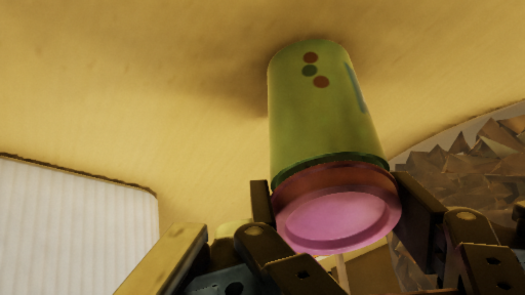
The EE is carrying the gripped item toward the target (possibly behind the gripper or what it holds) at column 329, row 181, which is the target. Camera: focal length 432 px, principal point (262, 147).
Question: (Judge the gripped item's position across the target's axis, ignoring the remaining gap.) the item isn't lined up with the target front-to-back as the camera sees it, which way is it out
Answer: back, away from the camera
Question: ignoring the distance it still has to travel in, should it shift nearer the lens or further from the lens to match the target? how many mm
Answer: nearer the lens, 3.1 mm
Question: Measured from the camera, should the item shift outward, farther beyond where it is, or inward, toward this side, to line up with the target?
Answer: Inward
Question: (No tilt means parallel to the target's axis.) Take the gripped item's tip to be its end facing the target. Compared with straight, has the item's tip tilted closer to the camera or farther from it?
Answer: Farther from the camera.
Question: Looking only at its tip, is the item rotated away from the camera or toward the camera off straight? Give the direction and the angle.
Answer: Away from the camera, 12°
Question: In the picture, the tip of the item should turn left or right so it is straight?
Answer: right
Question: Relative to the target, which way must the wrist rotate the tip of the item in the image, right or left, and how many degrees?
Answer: Right, 2 degrees
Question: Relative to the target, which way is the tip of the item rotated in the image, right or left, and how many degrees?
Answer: Left, 2 degrees
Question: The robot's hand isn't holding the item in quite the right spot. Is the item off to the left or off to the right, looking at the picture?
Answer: It's off to the left.
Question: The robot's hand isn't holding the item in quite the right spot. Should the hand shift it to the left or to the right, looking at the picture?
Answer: It should shift it to the right.
